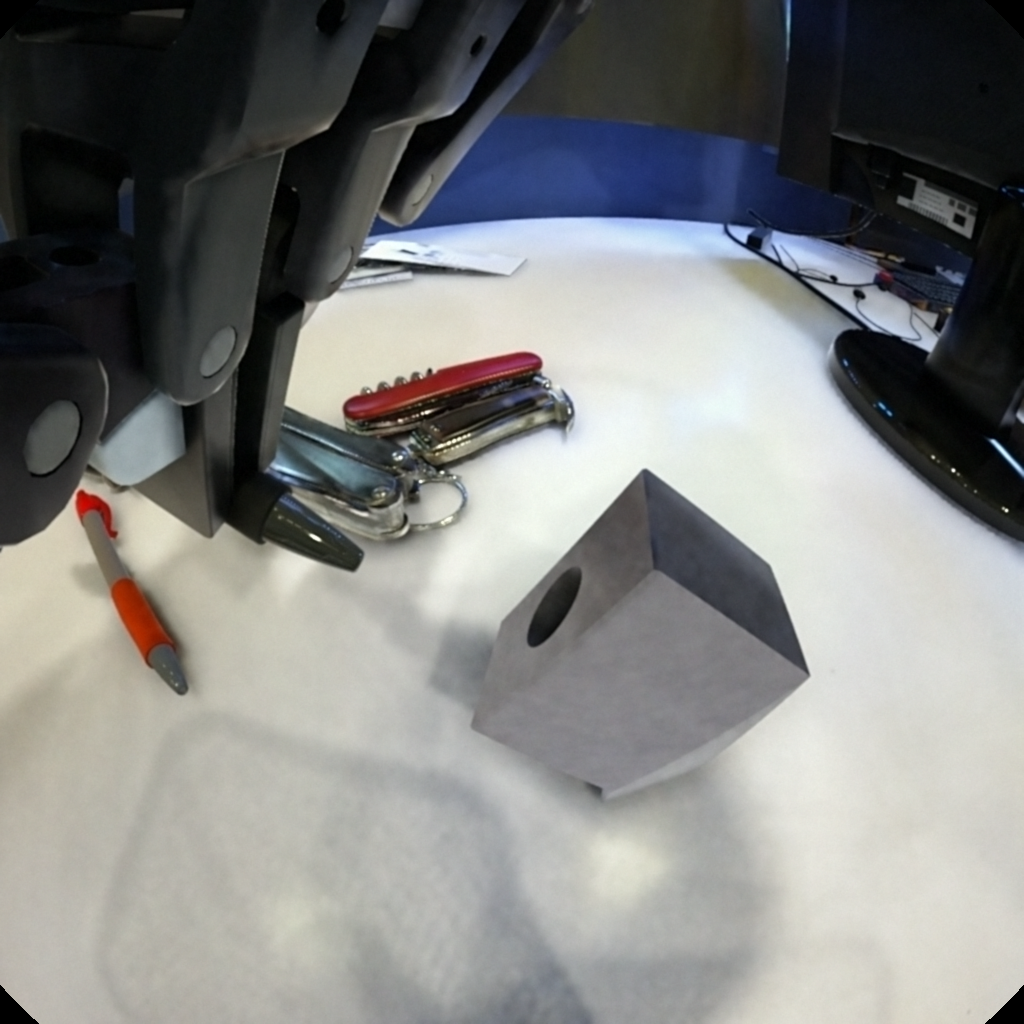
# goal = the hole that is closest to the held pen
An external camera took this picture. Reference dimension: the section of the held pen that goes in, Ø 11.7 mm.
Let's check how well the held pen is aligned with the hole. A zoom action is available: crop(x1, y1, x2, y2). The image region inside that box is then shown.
crop(230, 230, 810, 810)
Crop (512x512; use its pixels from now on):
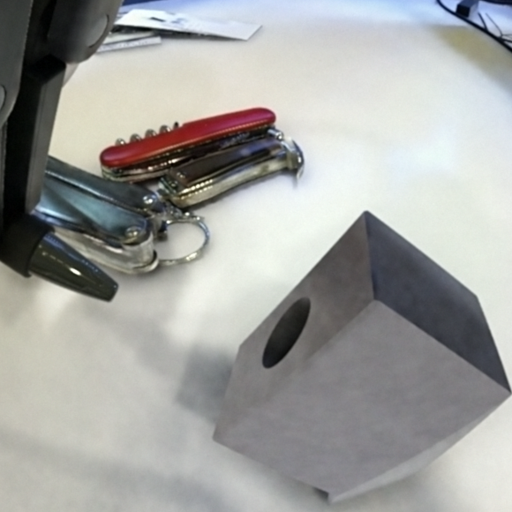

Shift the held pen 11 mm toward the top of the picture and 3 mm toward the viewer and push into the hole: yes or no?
No. Swing the held pen's back end 4° toward the top of the picture, pivoting on its leading end. Then make that move, and guide it straight in.

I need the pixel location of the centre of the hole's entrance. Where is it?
[285, 332]

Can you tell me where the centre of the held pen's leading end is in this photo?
[115, 294]

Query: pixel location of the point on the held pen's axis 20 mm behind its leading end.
[29, 245]

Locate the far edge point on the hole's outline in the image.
[273, 328]

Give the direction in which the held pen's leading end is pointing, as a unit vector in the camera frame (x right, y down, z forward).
[0.87, 0.47, 0.15]

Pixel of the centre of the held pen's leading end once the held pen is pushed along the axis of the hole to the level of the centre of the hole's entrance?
[254, 377]
